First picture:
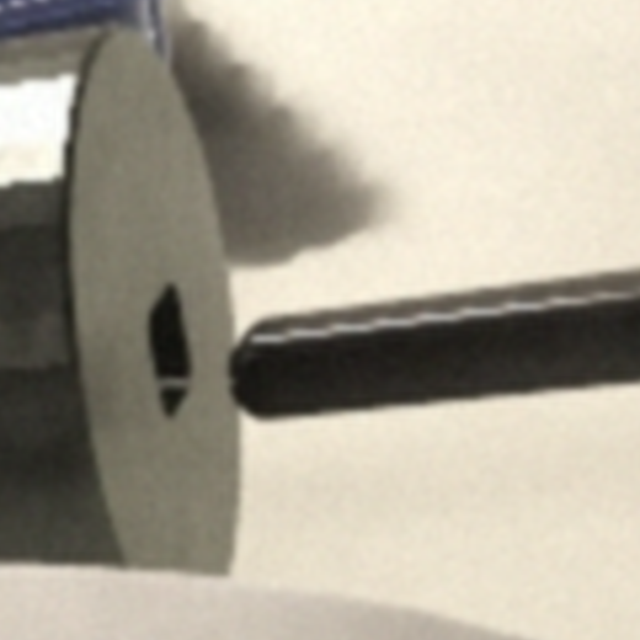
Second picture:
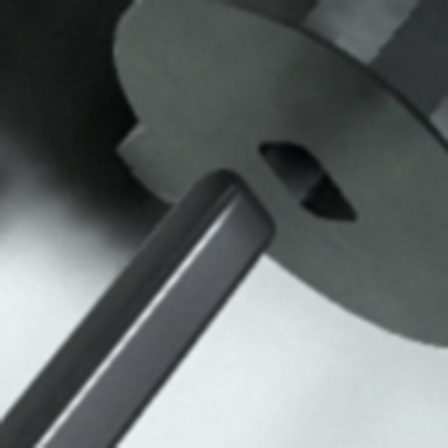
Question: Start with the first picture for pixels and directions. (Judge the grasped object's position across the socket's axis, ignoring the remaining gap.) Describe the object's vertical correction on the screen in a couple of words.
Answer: Move it up

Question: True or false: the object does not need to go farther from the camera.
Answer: False

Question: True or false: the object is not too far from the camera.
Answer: True

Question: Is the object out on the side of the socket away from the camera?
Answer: No
